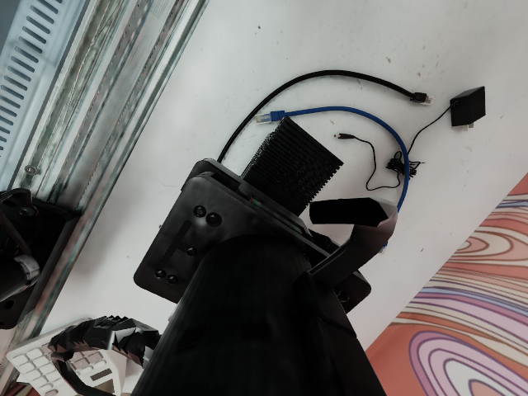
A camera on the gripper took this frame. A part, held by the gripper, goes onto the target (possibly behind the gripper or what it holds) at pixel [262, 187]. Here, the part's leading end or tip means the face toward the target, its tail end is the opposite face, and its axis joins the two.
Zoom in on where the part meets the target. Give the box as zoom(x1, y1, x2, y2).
zoom(110, 110, 350, 350)
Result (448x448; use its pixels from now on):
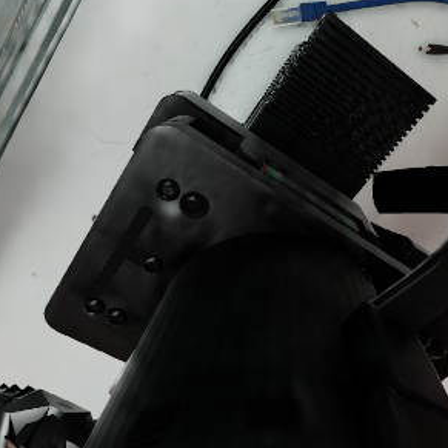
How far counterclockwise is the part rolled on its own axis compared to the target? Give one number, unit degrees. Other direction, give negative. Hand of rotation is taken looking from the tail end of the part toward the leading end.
0.3
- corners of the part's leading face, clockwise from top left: [320, 19], [414, 95], [273, 268], [185, 218]
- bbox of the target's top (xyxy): [199, 39, 370, 234]
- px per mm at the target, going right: 1.3
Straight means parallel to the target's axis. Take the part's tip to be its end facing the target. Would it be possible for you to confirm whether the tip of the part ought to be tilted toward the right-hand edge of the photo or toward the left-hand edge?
It ought to be tilted toward the left-hand edge.
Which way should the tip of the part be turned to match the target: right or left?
Left
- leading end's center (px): [293, 160]
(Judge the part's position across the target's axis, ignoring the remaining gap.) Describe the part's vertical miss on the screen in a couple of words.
Too far up
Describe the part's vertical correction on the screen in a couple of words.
Move it down
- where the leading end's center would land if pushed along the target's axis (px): [278, 141]
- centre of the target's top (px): [285, 144]
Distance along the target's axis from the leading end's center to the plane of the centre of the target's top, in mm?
Unclear from this far: about 42 to 66 mm. A closer look would settle it.
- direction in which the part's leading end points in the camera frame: [-0.02, -0.31, 0.95]
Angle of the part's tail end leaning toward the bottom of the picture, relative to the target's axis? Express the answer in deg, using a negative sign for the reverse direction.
1.6
